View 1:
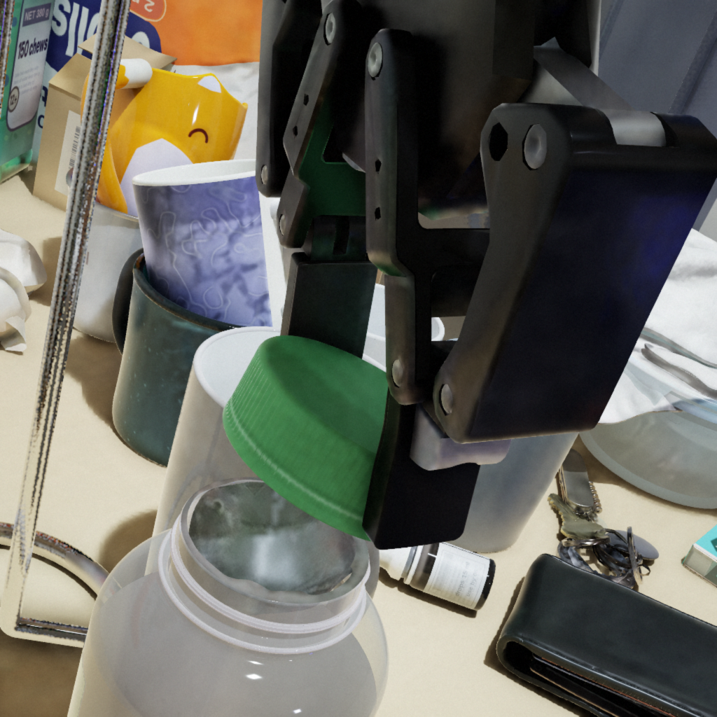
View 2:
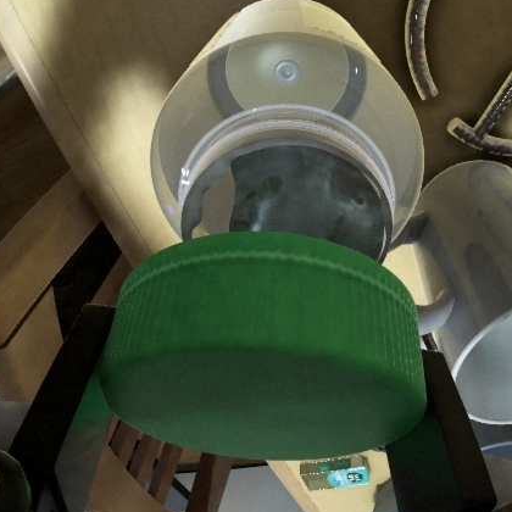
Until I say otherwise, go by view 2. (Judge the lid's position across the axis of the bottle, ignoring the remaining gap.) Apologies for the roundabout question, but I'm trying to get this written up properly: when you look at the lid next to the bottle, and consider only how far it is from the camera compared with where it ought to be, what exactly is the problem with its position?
It's too far from the camera
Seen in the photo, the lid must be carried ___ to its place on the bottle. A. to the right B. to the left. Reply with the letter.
A
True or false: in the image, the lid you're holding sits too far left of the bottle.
True
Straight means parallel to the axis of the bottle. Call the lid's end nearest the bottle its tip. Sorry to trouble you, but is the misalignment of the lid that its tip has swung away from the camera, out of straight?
No
